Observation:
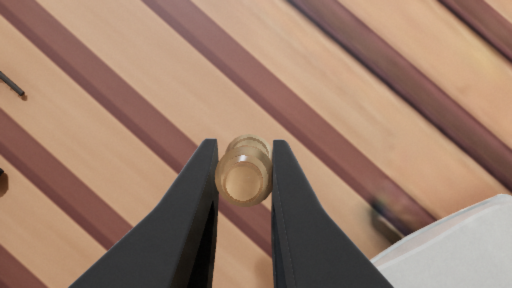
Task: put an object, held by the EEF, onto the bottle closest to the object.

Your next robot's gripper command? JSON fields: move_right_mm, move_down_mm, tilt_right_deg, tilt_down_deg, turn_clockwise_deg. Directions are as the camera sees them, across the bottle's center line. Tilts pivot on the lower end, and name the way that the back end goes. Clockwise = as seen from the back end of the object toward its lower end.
{"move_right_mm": 0.8, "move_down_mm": -4.0, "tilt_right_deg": 1, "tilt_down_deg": -5, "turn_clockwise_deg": 0}
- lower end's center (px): x=246, y=172
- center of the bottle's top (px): x=249, y=157
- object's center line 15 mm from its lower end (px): x=244, y=177
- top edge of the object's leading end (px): x=246, y=145
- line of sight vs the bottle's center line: 2 degrees
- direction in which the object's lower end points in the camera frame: [0.01, -0.02, 1.00]
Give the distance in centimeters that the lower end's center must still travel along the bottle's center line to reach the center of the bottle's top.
Hard to tell from nearly end-on: about 0 to 1 cm. A side view would settle it.
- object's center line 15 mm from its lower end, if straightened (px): x=246, y=172
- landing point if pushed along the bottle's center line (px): x=246, y=172
